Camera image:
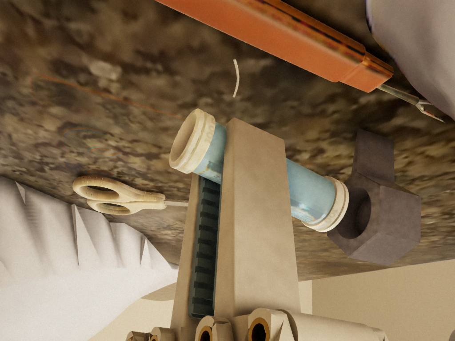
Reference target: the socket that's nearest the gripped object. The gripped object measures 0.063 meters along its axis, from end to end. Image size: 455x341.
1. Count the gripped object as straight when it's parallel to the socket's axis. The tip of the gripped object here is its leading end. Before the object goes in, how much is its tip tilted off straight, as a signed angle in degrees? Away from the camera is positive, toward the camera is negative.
+4°

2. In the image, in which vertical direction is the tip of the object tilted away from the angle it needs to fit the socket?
Down

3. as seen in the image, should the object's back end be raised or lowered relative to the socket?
it should be lowered.

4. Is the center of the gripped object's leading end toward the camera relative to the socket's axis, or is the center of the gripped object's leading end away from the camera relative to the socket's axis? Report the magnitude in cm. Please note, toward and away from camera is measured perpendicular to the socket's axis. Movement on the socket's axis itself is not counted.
Toward, 0.7 cm

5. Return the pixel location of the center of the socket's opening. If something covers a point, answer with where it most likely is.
[351, 212]

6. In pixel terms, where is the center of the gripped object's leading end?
[328, 206]

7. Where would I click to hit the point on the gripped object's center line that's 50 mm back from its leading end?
[212, 151]

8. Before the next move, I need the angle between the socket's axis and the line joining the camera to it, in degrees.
53°

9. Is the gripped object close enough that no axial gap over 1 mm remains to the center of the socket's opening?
No

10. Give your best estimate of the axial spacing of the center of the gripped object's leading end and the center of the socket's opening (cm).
1.6 cm

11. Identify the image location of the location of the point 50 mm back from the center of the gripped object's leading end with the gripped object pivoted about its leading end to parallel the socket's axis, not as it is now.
[201, 174]

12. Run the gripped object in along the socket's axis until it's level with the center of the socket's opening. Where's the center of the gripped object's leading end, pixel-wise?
[363, 215]
